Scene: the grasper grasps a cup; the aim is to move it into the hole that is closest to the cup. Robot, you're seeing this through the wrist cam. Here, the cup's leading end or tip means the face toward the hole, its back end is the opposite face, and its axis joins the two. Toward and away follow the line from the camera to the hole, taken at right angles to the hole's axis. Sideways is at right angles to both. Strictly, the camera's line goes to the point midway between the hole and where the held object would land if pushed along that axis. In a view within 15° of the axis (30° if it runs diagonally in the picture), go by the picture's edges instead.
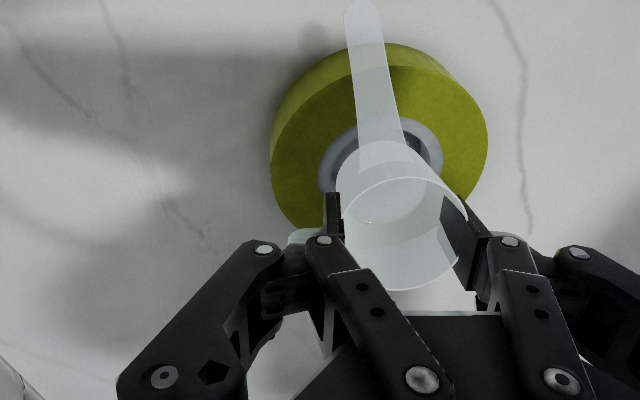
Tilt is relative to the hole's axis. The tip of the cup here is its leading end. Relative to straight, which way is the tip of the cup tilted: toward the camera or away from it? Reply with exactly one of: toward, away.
away
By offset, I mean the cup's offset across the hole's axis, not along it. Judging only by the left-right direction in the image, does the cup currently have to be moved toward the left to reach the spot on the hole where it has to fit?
No
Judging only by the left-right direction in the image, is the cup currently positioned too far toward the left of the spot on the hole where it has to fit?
Yes
